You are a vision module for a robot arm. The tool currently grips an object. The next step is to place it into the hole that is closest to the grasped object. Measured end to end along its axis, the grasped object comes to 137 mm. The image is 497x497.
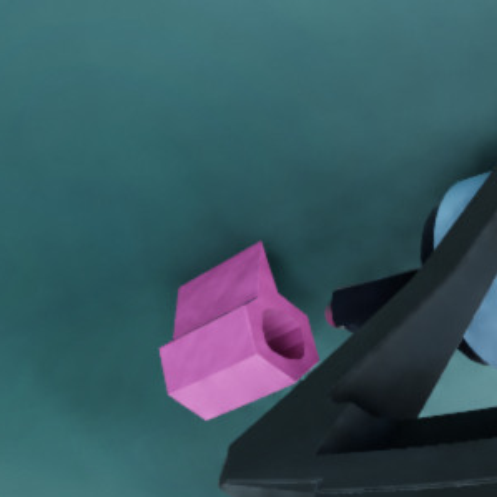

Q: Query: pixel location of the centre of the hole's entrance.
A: [283, 334]
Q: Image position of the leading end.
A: [329, 316]
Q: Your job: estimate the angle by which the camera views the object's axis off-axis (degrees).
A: 48
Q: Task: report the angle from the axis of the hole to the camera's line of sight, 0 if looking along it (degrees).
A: 51
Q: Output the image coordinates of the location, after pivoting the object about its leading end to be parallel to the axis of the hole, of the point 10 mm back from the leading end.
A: [362, 299]
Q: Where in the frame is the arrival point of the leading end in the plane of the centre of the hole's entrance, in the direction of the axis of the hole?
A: [309, 326]
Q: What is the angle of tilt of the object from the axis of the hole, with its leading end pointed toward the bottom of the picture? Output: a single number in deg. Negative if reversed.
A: -11
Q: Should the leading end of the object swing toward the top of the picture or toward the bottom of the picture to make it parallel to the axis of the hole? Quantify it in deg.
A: 11 deg down
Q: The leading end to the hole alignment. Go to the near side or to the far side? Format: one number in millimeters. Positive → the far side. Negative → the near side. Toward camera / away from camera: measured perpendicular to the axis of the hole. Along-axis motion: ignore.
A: -9.8
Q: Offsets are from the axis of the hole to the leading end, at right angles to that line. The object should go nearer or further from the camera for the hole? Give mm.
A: Nearer, 9.8 mm.
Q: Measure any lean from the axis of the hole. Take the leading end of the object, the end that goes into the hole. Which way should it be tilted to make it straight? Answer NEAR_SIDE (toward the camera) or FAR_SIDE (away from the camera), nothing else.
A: NEAR_SIDE
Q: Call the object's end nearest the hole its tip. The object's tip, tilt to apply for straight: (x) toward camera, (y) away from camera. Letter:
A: x
